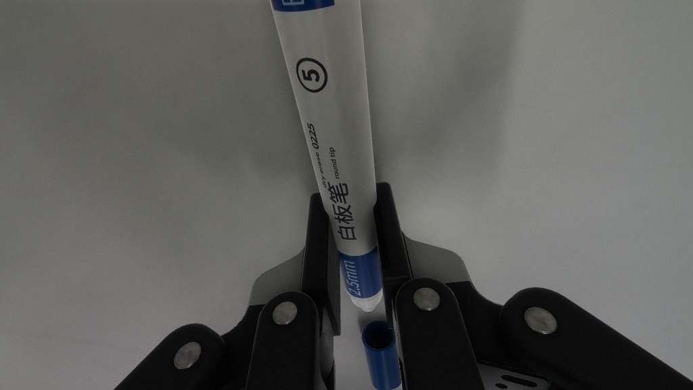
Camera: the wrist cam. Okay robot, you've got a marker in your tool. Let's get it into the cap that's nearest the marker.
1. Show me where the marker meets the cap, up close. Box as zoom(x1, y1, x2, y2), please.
zoom(310, 230, 450, 370)
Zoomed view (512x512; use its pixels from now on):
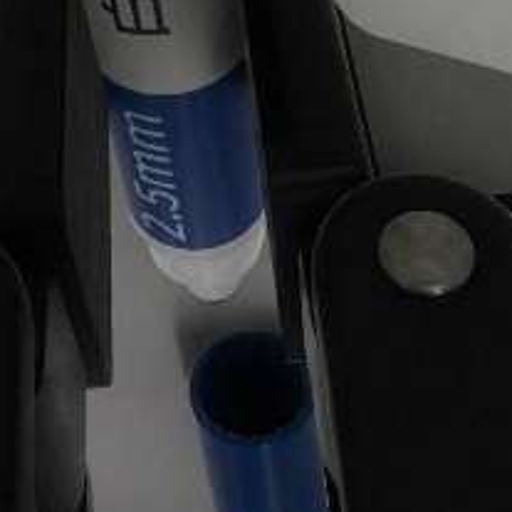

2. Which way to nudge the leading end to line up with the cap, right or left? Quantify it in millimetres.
right, 2.4 mm

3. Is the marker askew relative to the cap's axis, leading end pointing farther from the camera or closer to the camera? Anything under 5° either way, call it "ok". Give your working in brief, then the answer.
If it were straight, the marker would be seen about 39° from end-on
It's seen about 25° from end-on
Its back end leans 39 - 25 = 14° closer to the camera, so its leading end points farther from the camera
Answer: farther

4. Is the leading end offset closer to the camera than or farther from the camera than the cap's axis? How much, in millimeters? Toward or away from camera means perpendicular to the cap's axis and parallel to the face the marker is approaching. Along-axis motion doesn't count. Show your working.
Leading end at (216,295), cap at (252,384)
Gap along the axis ≈ 12.9 mm
Pushed straight in, it lands at (229,362)
Its miss has a component of 25.9 px farther from the camera
Scale that way ≈ 7.03 px/mm
Offset = 25.9 / 7.03 = 3.7 mm
Answer: farther, 3.7 mm

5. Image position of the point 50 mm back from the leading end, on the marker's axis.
(174,50)

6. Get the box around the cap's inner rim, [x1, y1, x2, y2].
[198, 337, 307, 436]

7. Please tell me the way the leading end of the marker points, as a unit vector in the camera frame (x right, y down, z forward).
[0.13, 0.71, 0.69]

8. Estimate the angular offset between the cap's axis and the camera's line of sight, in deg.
35°
